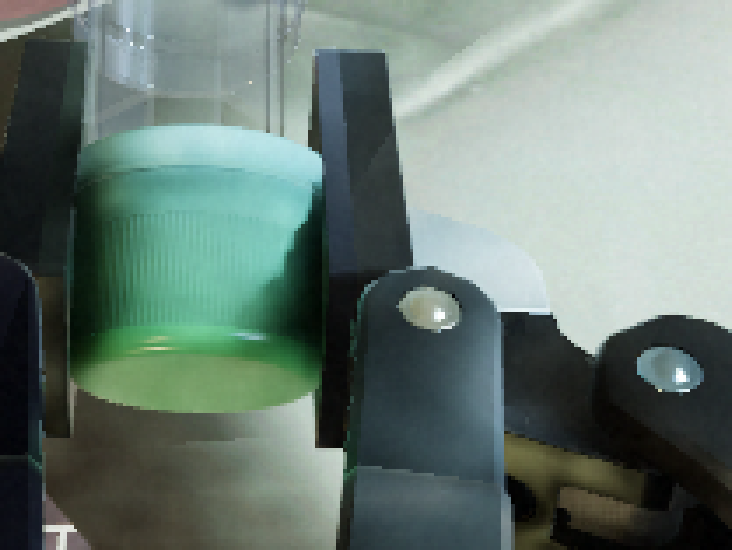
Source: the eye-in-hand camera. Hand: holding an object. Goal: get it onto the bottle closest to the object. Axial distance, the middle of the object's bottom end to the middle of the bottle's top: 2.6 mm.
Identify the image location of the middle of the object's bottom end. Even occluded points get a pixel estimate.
(200, 173)

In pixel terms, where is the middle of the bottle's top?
(182, 146)

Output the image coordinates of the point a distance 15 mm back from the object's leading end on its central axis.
(195, 324)

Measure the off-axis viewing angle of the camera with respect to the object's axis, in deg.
69 deg

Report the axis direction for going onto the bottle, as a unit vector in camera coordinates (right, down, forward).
[0.03, -0.80, 0.59]

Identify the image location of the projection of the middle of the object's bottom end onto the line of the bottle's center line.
(181, 168)

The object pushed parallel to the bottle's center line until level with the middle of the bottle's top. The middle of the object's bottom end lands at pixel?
(200, 151)

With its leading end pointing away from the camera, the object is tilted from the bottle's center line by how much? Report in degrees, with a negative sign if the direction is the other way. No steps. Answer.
-10

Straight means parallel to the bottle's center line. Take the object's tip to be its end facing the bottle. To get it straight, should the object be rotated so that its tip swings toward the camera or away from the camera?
Away from the camera

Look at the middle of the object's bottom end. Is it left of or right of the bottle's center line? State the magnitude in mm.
Right, 1.8 mm

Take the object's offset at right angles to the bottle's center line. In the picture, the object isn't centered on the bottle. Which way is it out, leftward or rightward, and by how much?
Rightward, 1.8 mm
